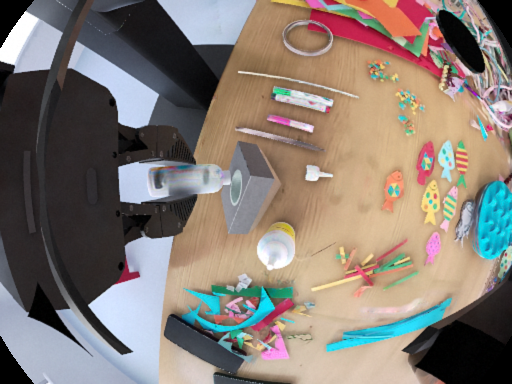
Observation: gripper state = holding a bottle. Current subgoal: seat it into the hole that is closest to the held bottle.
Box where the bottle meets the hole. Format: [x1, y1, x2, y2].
[120, 120, 260, 260]
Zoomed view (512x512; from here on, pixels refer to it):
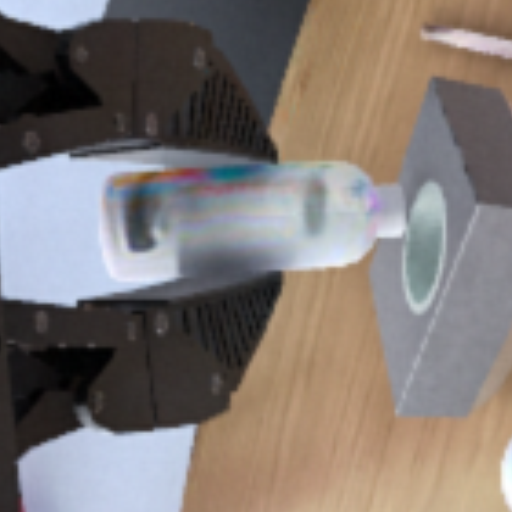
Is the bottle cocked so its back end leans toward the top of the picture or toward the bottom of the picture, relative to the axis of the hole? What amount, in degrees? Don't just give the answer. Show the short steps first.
Leading end at (399, 210)
50 mm back along its center line: (231, 219)
If it were straight, that would be at (232, 190)
The difference has a component of 28.9 px toward the bottom of the picture
At about 3.52 px/mm, that's 28.9 / 3.52 = 8.2 mm
Its back end leans asin(8.2 / 50) = 9° that way, so its leading end points toward the top of the picture
=> 9° down
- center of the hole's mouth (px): (423, 247)
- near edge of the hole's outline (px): (441, 250)
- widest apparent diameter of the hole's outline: 112 px
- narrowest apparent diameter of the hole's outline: 34 px
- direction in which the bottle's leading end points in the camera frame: [0.94, -0.07, 0.34]
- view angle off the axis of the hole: 72°
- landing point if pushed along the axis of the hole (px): (416, 212)
